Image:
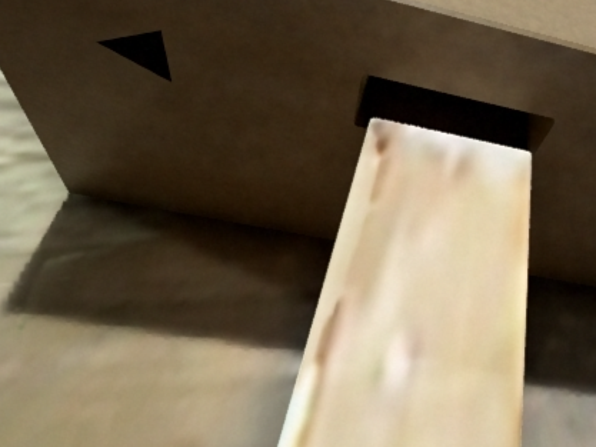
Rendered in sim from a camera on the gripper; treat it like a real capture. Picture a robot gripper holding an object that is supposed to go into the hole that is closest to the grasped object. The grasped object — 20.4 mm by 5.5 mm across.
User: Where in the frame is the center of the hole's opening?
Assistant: (452, 122)
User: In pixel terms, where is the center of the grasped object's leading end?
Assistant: (449, 143)
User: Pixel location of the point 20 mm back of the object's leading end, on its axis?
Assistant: (421, 322)
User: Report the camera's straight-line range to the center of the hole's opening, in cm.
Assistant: 6.3 cm
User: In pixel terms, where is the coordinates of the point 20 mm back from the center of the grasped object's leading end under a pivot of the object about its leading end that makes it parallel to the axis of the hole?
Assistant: (430, 314)
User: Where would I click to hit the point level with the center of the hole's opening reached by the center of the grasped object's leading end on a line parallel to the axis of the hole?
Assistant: (452, 119)
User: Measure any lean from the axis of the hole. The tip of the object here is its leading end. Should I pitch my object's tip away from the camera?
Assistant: Yes.
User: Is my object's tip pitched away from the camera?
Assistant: No.
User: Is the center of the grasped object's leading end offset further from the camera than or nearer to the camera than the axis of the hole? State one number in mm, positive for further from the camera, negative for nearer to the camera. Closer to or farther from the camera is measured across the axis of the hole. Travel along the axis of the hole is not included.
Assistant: 0
